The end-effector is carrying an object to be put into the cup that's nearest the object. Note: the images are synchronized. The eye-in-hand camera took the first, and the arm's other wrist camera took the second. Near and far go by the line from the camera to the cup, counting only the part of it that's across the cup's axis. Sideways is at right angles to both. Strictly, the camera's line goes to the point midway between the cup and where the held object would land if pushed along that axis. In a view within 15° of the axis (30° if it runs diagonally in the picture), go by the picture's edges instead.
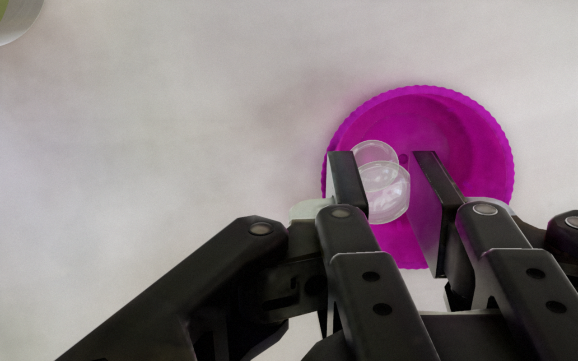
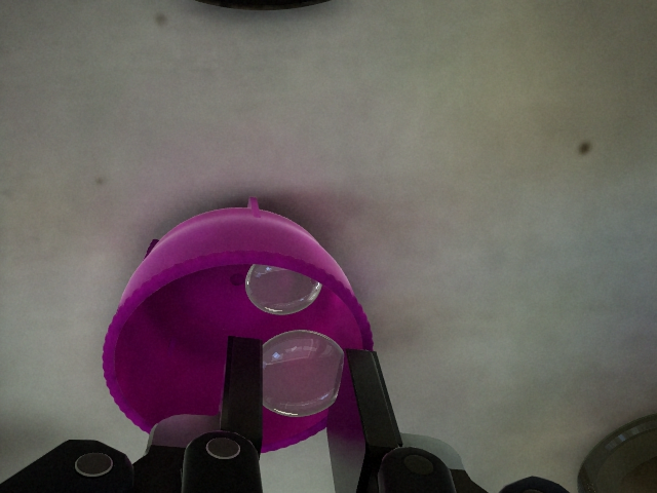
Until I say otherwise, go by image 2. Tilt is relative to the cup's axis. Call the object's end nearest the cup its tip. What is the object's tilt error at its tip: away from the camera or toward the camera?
The tip is off by 11° away from the camera.
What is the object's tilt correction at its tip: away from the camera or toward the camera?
The tip needs 11° toward the camera.
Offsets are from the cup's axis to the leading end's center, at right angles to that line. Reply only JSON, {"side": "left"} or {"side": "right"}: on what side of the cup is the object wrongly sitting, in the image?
{"side": "right"}
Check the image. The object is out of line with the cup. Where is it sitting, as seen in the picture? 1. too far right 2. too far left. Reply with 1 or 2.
1
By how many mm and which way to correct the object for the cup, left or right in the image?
12.4 mm left
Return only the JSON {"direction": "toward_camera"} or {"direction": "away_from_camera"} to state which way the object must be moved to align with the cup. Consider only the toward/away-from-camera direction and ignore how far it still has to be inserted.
{"direction": "toward_camera"}
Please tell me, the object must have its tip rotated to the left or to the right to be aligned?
To the left.
